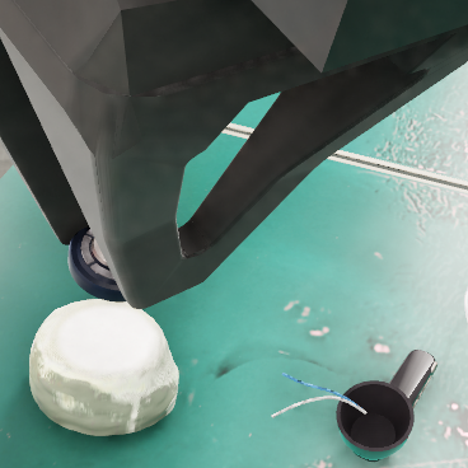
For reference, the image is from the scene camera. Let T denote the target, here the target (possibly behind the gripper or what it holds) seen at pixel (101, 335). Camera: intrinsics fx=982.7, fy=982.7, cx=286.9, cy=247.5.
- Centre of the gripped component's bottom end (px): [115, 264]
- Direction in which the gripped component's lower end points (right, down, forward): [-0.27, 0.63, 0.73]
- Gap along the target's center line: 16.7 mm
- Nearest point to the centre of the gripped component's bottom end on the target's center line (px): [102, 263]
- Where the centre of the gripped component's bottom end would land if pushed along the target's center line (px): [114, 335]
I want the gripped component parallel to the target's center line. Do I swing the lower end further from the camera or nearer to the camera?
Nearer
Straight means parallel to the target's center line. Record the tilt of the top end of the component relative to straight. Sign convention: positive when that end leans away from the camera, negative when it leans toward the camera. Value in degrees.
-11°
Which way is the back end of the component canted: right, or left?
It's canted right.
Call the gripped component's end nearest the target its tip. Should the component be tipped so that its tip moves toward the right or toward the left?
Its tip should move toward the right.
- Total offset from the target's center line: 2.2 mm
